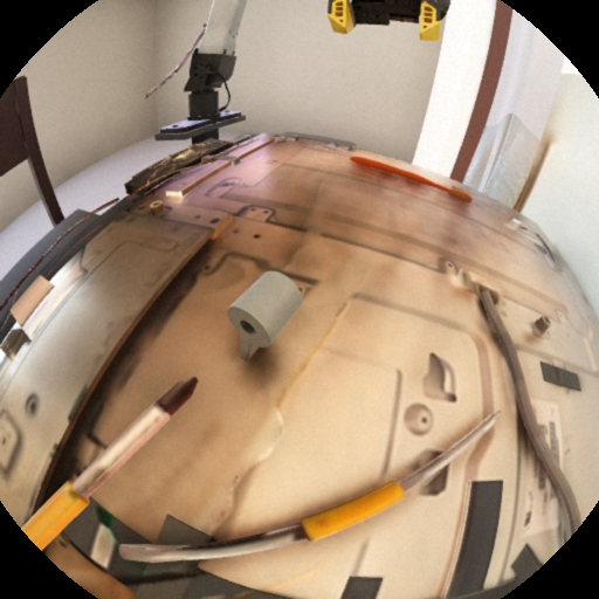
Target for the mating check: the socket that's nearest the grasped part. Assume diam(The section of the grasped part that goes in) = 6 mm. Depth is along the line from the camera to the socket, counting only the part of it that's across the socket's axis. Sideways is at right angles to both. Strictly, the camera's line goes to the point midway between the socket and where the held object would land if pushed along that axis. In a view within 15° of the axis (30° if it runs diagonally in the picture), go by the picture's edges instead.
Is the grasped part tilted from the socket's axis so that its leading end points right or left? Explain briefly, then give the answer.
Leading end at [196, 378]
30 mm back along its center line: [121, 450]
If it were straight, that would be at [129, 454]
The difference has a component of 9.0 px left
At about 3.91 px/mm, that's 9.0 / 3.91 = 2.3 mm
Its back end leans asin(2.3 / 30) = 4° that way, so its leading end points right
Answer: Right
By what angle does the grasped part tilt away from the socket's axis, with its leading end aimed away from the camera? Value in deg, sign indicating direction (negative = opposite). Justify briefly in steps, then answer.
If it were straight, the grasped part would be seen about 83° from end-on
It's seen about 74° from end-on
Its back end leans 83 - 74 = 9° towards the camera, so its leading end points away from the camera
Answer: 9
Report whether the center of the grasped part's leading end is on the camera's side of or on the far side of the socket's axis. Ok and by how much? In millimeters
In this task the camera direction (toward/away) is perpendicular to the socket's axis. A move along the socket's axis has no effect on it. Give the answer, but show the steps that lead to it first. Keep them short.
Leading end at [196, 378], socket at [248, 328]
Gap along the axis ≈ 23.9 mm
Pushed straight in, it lands at [246, 323]
Its miss has a component of 2.7 px towards the camera
Scale that way ≈ 1.24 px/mm
Offset = 2.7 / 1.24 = 2.2 mm
Answer: Camera's side, 2.2 mm
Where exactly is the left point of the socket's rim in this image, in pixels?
[240, 320]
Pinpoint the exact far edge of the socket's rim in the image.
[245, 330]
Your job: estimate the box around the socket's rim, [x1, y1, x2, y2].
[240, 320, 256, 335]
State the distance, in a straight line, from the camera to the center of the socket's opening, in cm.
8.2 cm
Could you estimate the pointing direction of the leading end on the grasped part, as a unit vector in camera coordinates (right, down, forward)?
[0.49, -0.49, 0.72]
